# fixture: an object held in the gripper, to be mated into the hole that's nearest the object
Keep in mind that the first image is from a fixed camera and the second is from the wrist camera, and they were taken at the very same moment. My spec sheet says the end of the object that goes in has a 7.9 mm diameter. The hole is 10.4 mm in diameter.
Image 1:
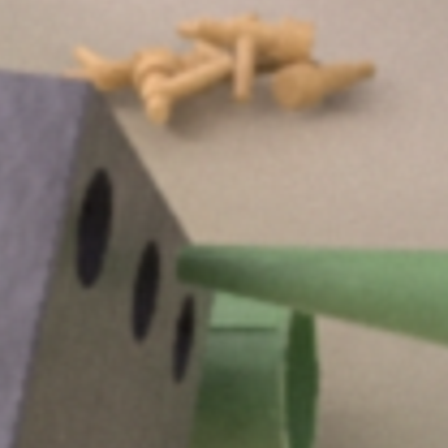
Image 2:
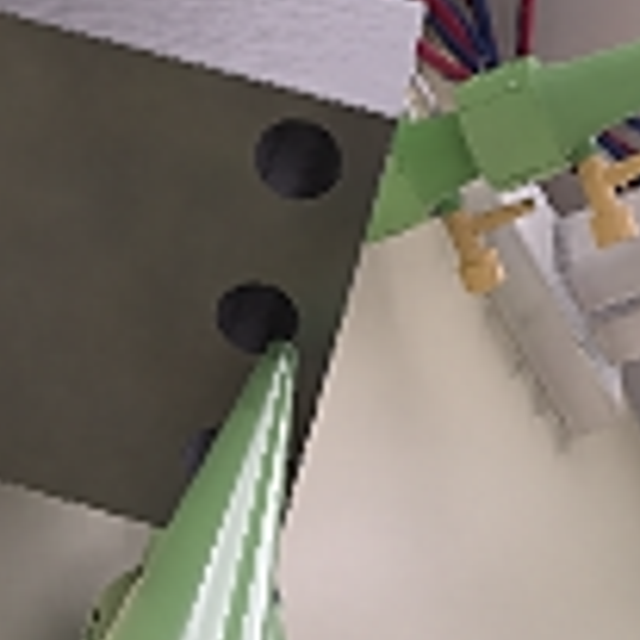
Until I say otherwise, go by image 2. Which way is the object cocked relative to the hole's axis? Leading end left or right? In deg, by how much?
0°
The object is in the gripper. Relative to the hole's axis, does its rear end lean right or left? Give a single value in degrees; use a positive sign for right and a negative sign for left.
0
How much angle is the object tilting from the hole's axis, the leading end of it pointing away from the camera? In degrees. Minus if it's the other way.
0
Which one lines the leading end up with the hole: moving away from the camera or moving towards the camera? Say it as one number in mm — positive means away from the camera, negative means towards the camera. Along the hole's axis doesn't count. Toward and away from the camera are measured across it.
-2
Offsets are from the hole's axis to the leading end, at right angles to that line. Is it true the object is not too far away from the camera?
No
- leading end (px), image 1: [171, 261]
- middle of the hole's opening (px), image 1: [146, 291]
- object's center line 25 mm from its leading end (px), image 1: [416, 294]
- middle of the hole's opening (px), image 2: [257, 318]
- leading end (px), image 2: [282, 349]
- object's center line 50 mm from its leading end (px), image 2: [199, 611]
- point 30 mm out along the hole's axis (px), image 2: [209, 458]
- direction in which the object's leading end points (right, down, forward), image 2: [0.20, -0.40, 0.89]
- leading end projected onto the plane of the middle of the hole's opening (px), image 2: [284, 342]
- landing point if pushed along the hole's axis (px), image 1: [157, 259]
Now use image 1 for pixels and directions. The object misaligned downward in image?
No
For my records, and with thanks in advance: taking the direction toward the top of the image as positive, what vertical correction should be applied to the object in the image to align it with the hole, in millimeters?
-3 mm
